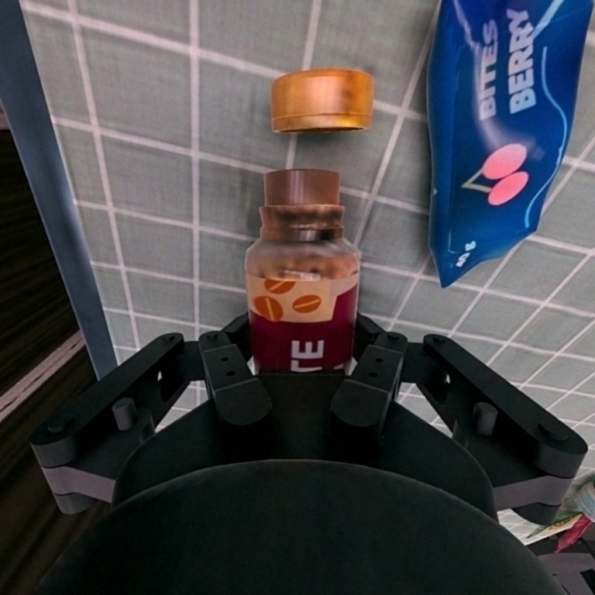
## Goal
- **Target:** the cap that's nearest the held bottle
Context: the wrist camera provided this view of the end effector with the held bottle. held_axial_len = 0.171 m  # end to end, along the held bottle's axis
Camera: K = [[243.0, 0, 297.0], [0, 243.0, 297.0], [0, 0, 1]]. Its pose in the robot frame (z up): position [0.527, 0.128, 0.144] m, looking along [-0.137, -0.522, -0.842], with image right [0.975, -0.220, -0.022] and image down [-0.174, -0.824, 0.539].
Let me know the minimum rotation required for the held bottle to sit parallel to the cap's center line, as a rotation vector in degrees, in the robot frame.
[13, -3, 1]
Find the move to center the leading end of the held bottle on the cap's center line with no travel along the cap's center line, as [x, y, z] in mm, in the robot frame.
[7.6, -1.5, 1.5]
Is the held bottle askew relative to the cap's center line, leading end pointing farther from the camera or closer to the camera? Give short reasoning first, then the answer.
If it were straight, the held bottle would be seen about 95° from end-on
It's seen about 82° from end-on
Its back end leans 95 - 82 = 13° closer to the camera, so its leading end points farther from the camera
Answer: farther
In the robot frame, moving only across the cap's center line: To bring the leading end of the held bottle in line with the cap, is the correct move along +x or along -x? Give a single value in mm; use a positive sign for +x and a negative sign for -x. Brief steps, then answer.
Move right ≈ 7.8 mm, along [0.98, -0.20, 0.02]
Move farther from the camera ≈ -1.3 mm, along [0.02, -0.02, -1.00]
x: 7.8 × 0.98 + -1.3 × 0.02 = 7.6 mm
Answer: 7.6
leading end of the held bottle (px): (301, 175)
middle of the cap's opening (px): (320, 130)
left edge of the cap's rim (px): (278, 131)
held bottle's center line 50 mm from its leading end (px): (302, 285)
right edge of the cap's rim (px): (364, 128)
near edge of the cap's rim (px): (322, 127)
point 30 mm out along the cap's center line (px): (319, 209)
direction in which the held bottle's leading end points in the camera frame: [-0.01, -0.95, -0.33]
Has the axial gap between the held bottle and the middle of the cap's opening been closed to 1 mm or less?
no
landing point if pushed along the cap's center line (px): (301, 131)
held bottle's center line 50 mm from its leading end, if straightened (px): (303, 277)
